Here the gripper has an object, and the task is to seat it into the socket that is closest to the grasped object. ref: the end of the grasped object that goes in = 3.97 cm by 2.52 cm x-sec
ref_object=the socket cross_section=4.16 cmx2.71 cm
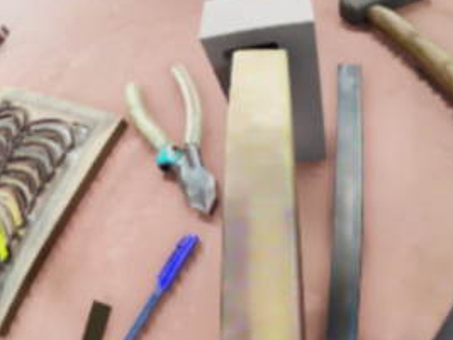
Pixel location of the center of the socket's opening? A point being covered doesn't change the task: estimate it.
x=257, y=74
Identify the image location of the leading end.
x=261, y=79
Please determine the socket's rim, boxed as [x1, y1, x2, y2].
[221, 42, 288, 102]
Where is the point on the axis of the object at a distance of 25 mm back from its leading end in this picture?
x=261, y=113
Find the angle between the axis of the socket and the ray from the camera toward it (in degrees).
45
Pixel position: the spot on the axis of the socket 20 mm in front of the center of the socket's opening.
x=257, y=102
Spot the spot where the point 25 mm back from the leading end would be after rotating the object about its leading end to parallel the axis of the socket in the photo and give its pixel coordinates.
x=261, y=117
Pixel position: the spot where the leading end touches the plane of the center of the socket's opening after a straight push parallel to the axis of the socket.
x=260, y=69
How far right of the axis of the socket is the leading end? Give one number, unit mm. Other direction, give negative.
1.8
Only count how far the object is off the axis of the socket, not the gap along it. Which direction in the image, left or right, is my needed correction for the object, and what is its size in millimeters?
Left, 1.8 mm
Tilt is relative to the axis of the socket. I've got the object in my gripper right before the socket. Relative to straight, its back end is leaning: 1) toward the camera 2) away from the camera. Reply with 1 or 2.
1
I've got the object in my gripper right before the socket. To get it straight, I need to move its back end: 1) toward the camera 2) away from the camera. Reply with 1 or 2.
2
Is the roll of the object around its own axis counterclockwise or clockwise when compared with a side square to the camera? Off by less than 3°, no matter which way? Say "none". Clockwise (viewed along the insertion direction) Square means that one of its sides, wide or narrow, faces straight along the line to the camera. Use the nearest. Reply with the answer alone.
none
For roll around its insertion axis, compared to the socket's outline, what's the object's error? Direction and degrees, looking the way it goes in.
Clockwise 10°
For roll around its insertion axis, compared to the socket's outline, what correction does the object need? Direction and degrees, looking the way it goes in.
Counterclockwise 10°
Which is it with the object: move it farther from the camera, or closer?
Move it farther from the camera, 4.0 mm.
